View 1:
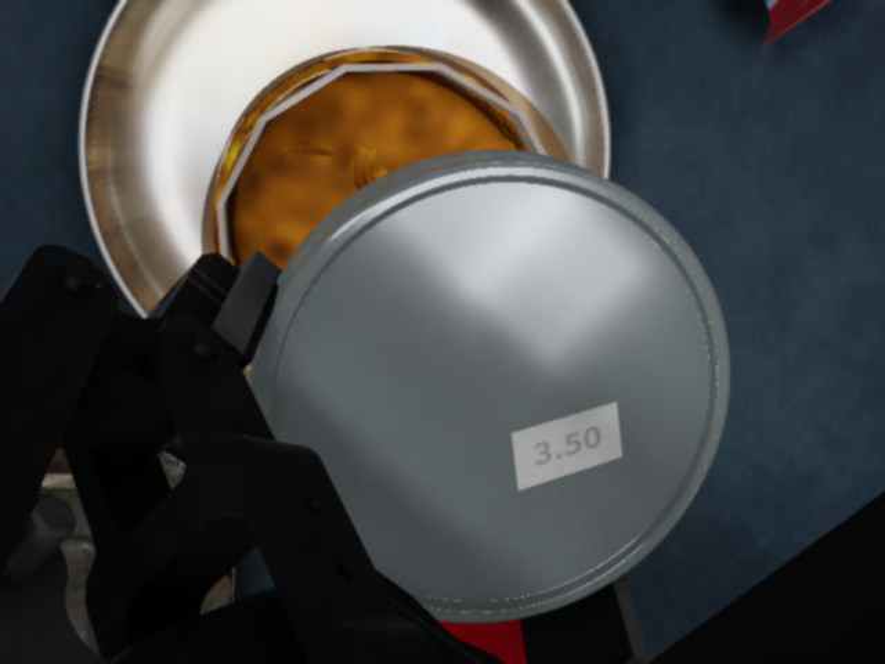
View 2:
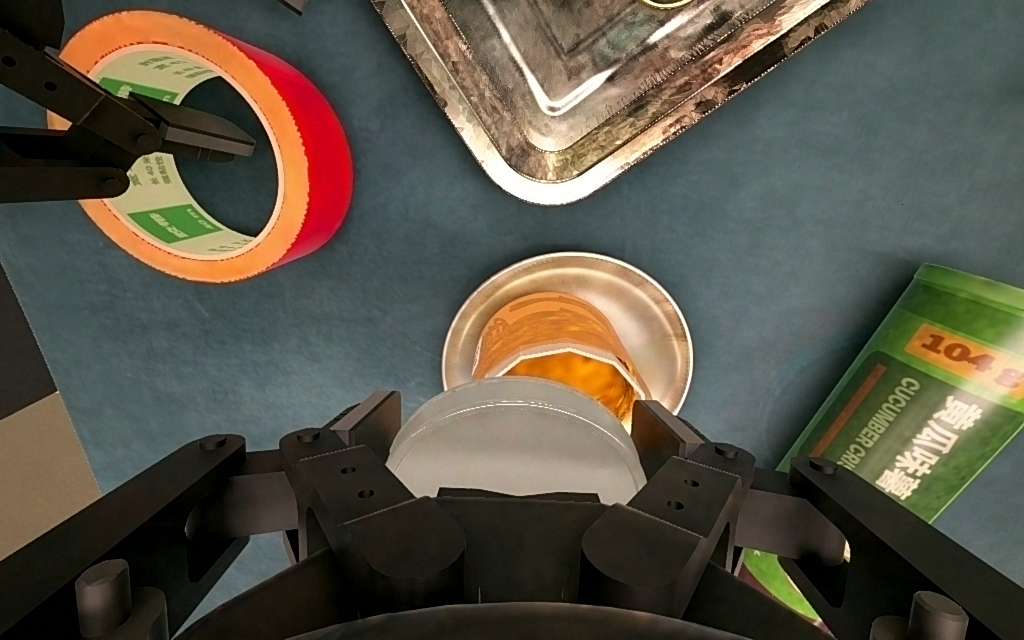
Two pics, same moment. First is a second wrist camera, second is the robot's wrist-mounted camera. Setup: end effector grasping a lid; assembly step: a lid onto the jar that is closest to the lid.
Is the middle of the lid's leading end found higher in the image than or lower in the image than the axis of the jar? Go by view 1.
Lower

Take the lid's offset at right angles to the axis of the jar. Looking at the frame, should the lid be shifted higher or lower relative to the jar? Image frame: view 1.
Higher
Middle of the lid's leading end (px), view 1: [485, 383]
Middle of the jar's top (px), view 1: [397, 245]
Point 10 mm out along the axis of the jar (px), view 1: [404, 254]
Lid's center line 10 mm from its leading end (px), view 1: [498, 401]
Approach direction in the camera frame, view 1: [-0.17, -0.27, 0.95]
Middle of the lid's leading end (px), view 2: [513, 485]
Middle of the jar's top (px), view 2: [559, 428]
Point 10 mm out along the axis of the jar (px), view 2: [562, 443]
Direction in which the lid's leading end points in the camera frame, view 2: [0.01, -0.38, 0.93]
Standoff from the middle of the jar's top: 41.0 mm
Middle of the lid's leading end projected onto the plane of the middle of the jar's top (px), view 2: [513, 414]
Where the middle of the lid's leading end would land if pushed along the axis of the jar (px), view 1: [446, 324]

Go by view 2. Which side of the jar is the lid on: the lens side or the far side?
the lens side

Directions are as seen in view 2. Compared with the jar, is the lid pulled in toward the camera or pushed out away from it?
Pulled in

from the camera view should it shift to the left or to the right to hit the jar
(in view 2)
to the right
